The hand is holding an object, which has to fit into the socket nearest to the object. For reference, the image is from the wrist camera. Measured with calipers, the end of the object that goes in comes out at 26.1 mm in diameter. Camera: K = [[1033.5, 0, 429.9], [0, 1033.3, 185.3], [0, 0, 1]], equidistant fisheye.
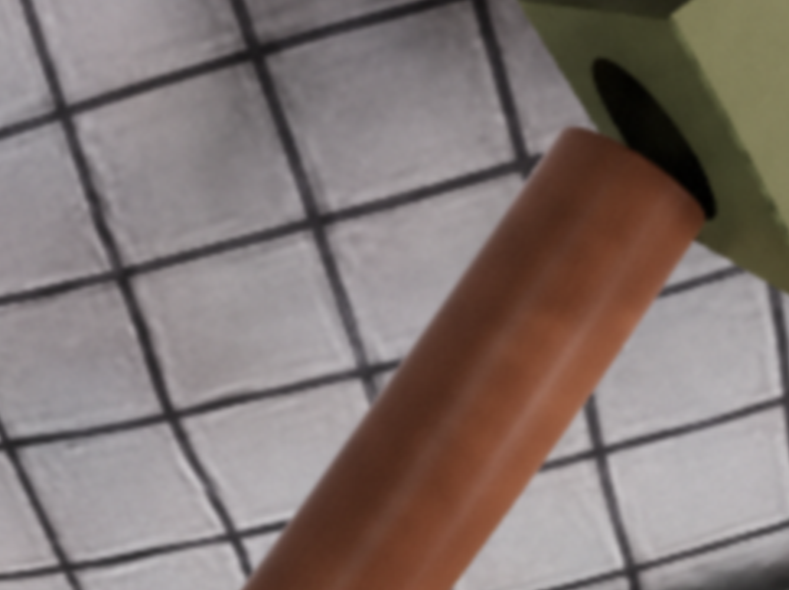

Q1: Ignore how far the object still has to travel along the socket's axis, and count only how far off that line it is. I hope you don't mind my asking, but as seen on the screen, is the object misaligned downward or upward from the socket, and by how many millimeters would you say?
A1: Downward, 2.3 mm
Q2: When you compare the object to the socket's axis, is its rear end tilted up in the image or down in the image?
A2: down
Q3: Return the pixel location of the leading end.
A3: (636, 171)
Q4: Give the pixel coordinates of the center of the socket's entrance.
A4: (652, 140)
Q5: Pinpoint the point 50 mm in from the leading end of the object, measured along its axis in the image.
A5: (447, 446)
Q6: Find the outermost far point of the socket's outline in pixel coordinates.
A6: (634, 154)
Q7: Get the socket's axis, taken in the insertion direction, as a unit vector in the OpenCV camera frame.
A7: [0.81, -0.58, 0.06]
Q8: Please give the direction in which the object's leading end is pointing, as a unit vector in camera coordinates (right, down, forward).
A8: [0.57, -0.82, 0.07]
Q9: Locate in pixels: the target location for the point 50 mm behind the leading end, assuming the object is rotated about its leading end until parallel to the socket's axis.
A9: (365, 367)
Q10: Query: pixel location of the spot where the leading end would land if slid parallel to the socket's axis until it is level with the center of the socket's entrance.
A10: (658, 154)
